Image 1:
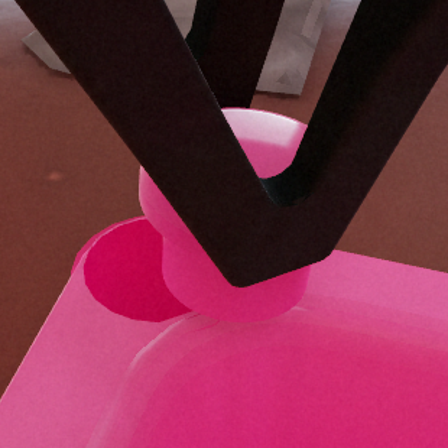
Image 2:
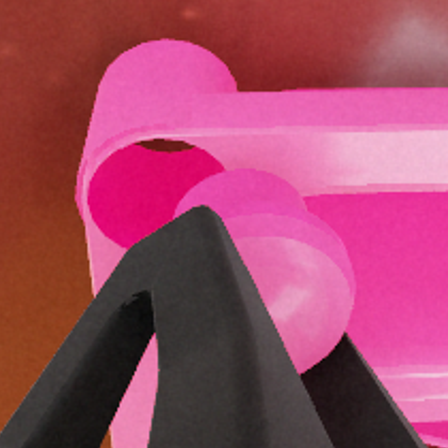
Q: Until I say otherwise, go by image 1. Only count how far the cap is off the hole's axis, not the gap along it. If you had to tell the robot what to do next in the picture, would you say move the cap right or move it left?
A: I'd say move it left.
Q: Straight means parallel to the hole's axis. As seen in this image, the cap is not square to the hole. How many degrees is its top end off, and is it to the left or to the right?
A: 4 degrees, to the right
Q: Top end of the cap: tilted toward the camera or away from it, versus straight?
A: Away
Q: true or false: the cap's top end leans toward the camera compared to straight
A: false
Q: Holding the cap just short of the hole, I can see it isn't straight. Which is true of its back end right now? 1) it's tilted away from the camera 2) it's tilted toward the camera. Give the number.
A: 1
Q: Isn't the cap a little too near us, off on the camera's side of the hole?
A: Yes
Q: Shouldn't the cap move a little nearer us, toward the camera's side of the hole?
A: No
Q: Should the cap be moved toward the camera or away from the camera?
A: away from the camera
